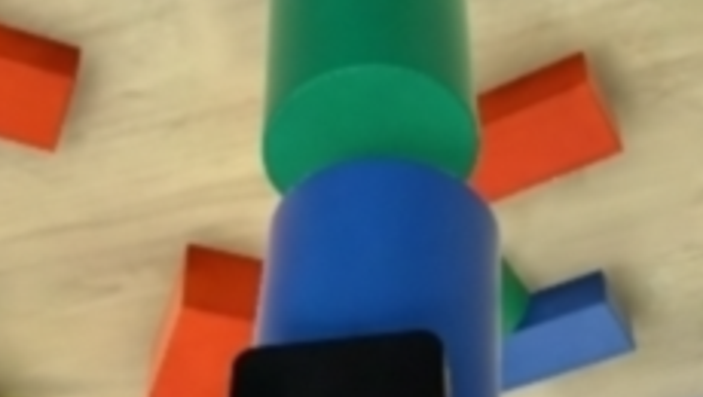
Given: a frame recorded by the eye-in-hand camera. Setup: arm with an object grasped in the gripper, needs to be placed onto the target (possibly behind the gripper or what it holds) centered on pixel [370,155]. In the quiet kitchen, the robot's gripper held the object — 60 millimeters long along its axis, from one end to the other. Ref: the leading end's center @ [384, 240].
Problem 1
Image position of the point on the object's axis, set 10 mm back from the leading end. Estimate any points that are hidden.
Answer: [379, 300]

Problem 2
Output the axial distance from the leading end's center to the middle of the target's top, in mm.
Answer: 16.5 mm

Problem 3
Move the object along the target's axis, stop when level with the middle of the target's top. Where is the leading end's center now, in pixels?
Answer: [382, 151]

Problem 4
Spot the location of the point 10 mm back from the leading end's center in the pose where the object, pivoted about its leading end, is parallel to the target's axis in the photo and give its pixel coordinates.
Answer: [385, 299]

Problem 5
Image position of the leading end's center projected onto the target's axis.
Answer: [371, 244]

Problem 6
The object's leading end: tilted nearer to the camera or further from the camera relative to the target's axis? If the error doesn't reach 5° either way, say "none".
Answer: none

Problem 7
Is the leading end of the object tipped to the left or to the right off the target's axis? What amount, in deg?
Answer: Right, 4.0°

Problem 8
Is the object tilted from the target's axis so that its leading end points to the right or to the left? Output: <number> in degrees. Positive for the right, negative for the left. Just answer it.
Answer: 4.0

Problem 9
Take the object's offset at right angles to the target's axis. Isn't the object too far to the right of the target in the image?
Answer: Yes
